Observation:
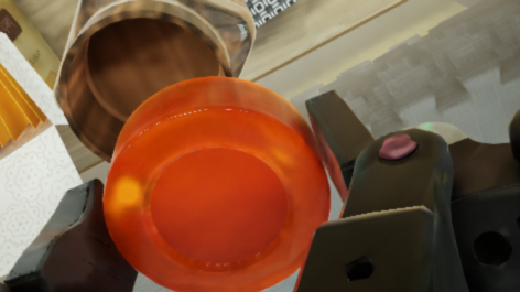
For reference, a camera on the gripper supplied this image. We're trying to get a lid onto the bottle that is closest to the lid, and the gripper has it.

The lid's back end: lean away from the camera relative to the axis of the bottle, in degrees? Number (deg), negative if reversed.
1
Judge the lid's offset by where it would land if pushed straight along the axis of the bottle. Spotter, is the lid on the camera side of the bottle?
No
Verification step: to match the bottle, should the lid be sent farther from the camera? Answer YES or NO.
NO
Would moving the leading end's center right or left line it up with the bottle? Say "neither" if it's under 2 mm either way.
left
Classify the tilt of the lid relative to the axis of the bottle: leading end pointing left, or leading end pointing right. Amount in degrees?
right, 3°
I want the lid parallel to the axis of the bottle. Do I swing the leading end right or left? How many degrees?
left, 3°
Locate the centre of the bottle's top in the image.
x=148, y=97
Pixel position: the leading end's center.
x=218, y=174
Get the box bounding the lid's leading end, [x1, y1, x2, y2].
[112, 76, 320, 257]
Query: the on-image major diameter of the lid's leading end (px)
208 px
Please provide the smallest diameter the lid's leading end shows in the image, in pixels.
181 px
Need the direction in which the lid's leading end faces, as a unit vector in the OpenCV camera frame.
[-0.09, -0.45, 0.89]
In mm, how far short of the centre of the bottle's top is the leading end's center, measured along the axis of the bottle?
10.1 mm
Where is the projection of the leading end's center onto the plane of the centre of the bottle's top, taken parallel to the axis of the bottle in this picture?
x=216, y=154
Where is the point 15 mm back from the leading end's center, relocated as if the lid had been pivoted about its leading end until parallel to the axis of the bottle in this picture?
x=222, y=210
